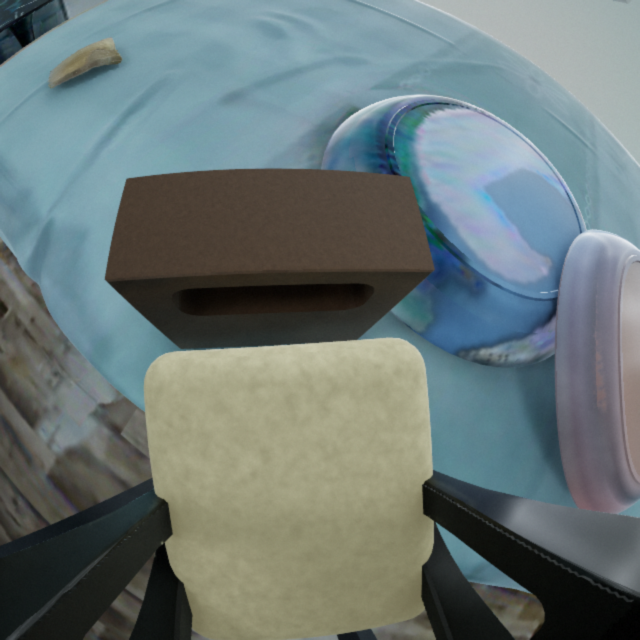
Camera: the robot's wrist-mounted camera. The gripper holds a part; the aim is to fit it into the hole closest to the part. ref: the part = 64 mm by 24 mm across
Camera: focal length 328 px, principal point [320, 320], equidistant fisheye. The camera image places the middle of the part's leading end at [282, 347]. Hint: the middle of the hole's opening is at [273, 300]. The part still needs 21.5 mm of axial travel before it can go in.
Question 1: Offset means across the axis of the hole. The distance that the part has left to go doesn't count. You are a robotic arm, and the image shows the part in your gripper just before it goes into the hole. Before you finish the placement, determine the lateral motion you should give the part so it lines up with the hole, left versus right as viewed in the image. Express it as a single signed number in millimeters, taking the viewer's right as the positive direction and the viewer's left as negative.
-1.7 mm

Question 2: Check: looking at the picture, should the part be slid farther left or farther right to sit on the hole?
Farther left

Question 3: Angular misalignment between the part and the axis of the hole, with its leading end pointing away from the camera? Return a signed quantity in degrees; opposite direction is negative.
-6

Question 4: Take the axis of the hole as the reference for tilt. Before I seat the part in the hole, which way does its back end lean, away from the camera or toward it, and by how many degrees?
Away from the camera, by 6 degrees.

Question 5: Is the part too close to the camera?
Yes.

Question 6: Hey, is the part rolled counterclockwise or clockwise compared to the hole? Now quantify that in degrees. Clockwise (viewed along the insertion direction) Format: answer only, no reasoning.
counterclockwise, 3°

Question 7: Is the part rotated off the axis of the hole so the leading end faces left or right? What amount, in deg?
0°

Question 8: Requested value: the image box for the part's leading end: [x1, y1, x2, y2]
[151, 333, 412, 356]

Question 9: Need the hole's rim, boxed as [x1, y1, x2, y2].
[164, 283, 382, 316]

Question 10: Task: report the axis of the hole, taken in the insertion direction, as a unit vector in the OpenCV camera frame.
[-0.09, -0.96, 0.28]

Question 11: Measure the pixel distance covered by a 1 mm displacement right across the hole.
3.0

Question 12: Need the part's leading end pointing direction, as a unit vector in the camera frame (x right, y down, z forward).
[-0.08, -0.98, 0.18]

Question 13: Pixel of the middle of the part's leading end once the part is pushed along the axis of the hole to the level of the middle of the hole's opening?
[277, 263]
